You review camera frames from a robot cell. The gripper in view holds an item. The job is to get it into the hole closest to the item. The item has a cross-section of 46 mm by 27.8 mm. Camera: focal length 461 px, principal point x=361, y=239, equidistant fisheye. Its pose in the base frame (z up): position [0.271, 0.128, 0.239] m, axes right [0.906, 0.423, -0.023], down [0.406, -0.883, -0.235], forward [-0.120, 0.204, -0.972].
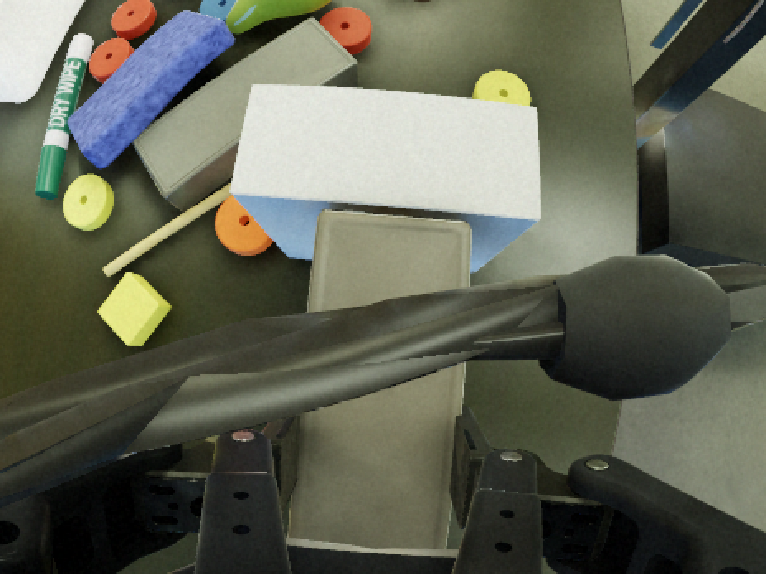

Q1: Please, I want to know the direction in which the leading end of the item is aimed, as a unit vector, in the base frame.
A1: [-0.34, 0.94, -0.01]

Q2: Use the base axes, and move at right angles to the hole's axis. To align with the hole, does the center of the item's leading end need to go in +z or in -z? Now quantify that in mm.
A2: -z, 15 mm

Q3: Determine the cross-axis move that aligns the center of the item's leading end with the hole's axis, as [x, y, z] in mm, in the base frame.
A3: [0.2, 0.1, -15.0]

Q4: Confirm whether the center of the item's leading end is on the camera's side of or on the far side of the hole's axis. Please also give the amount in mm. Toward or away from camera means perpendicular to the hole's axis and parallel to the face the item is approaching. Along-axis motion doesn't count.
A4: camera's side, 15 mm

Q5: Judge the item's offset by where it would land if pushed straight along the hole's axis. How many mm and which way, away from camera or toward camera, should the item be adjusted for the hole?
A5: 15 mm away from the camera.

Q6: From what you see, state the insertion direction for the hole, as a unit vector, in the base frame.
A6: [-0.33, 0.94, 0.00]

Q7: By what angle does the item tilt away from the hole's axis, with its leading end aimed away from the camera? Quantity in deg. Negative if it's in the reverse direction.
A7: 0

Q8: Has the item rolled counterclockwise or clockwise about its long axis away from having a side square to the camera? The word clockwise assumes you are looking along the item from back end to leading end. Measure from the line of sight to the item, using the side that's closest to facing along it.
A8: clockwise
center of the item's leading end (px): x=392, y=227
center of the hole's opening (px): x=392, y=226
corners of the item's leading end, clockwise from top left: x=318, y=208, x=472, y=221, x=454, y=243, x=325, y=232
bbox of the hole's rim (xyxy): [320, 208, 468, 242]
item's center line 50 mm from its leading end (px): x=380, y=385
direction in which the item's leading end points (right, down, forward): [0.09, -0.97, 0.24]
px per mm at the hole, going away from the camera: 0.7
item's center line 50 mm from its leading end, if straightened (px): x=378, y=385
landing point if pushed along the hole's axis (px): x=394, y=214
